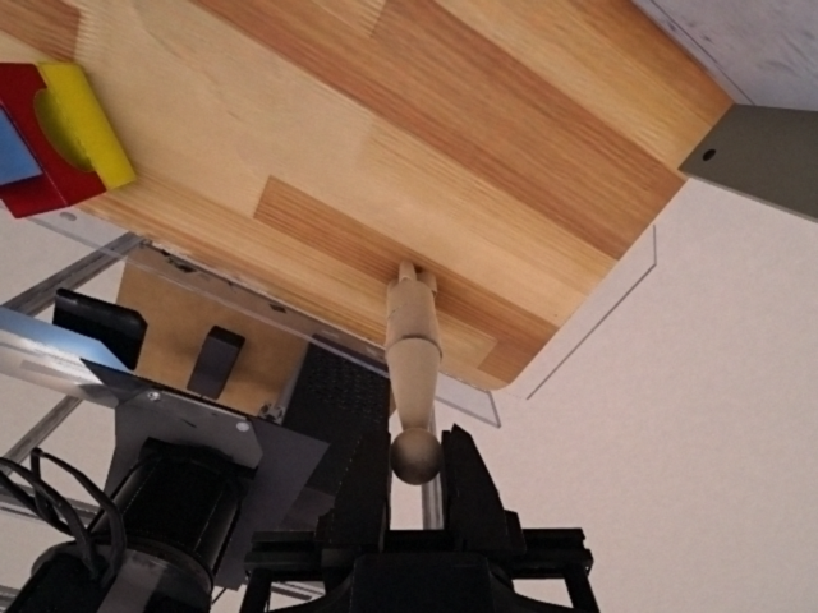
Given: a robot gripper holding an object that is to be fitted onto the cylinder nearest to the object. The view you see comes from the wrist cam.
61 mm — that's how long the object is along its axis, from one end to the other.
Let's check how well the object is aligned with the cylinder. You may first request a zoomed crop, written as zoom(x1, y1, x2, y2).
zoom(220, 250, 500, 530)
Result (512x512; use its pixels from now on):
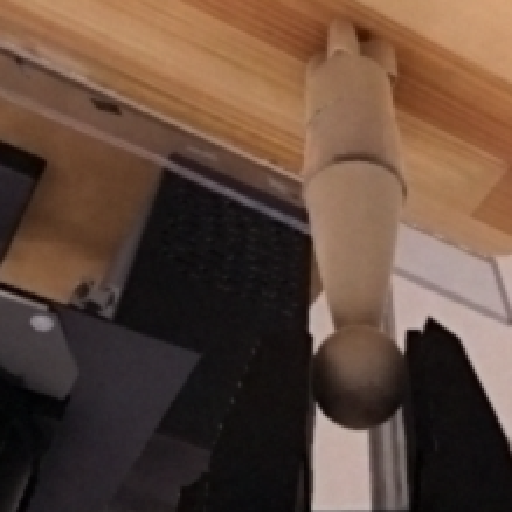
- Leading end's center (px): (354, 195)
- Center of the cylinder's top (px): (354, 197)
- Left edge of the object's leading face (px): (305, 196)
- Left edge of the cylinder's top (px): (302, 199)
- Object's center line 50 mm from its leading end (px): (359, 373)
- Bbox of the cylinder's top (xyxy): [302, 153, 407, 238]
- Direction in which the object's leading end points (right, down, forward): [-0.01, -0.64, 0.77]
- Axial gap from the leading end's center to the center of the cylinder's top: 10 mm
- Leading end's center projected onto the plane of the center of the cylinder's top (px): (353, 174)

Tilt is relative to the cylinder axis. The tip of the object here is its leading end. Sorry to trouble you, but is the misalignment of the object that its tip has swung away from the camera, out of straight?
No

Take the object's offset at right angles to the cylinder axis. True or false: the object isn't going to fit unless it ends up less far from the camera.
False
